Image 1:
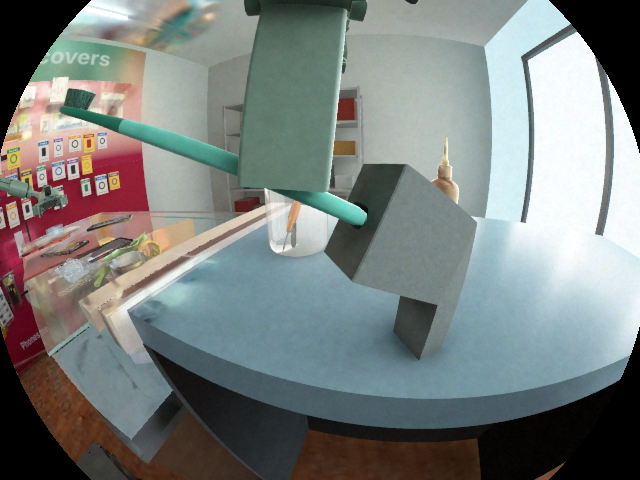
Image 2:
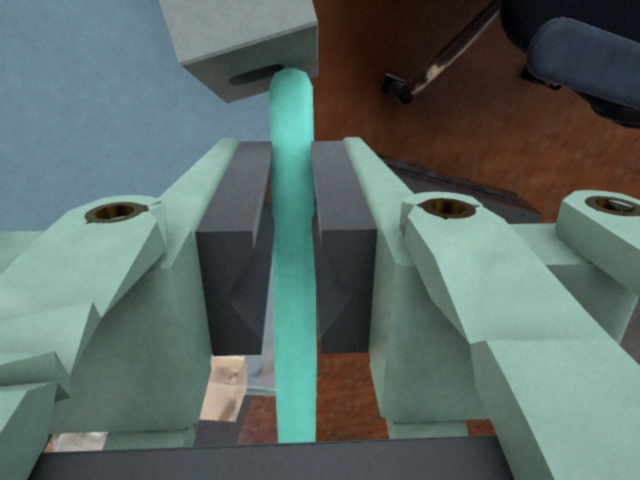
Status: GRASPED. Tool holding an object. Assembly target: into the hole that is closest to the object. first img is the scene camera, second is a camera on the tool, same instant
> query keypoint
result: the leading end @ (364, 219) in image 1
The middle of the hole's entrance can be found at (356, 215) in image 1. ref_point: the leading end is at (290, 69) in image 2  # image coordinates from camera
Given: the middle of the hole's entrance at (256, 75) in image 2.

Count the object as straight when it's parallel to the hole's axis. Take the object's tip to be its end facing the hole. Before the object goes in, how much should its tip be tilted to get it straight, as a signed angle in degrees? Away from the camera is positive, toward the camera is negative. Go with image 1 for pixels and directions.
+16°
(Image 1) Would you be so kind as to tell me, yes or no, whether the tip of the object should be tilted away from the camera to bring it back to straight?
Yes
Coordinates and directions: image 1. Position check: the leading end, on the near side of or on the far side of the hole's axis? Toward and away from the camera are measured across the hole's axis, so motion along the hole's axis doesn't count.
near side
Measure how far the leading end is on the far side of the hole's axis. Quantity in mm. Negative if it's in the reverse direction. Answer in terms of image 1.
-8.2
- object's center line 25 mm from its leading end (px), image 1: (293, 188)
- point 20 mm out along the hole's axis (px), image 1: (306, 193)
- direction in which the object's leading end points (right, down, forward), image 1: [0.91, 0.38, 0.14]
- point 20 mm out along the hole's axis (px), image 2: (281, 157)
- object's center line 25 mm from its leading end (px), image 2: (292, 175)
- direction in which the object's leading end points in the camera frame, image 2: [0.00, -0.99, -0.14]
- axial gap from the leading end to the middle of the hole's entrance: 0.9 mm
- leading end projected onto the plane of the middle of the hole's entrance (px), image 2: (289, 65)
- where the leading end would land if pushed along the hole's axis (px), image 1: (367, 220)
